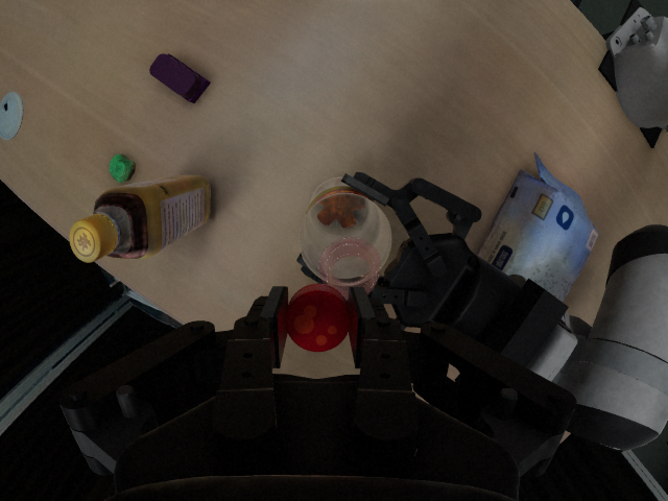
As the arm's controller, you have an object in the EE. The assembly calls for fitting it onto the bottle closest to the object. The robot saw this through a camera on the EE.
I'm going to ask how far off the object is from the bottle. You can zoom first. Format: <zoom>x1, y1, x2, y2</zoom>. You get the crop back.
<zoom>230, 210, 410, 390</zoom>
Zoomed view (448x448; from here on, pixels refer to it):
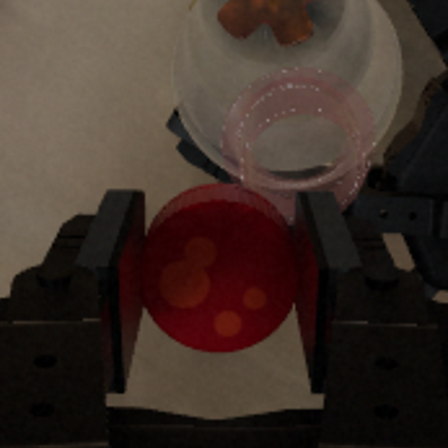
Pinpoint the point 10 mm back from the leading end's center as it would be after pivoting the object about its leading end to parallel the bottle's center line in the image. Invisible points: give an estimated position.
(218, 280)
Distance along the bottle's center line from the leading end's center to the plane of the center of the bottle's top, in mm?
6.5 mm
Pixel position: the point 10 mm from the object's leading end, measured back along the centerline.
(219, 271)
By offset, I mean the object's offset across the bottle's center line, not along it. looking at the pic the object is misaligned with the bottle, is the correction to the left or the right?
to the right
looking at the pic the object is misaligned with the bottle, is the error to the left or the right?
to the left
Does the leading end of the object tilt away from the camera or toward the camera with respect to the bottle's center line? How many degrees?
11° away
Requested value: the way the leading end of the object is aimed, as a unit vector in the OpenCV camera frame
[-0.05, -0.09, 0.99]
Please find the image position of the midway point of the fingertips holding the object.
(220, 253)
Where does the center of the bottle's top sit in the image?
(303, 168)
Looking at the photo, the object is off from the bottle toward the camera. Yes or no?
No
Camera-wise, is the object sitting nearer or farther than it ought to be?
farther
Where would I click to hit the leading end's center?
(219, 256)
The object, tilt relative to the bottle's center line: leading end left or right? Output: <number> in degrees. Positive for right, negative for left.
-2
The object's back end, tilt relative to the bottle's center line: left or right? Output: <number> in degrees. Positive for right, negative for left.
2
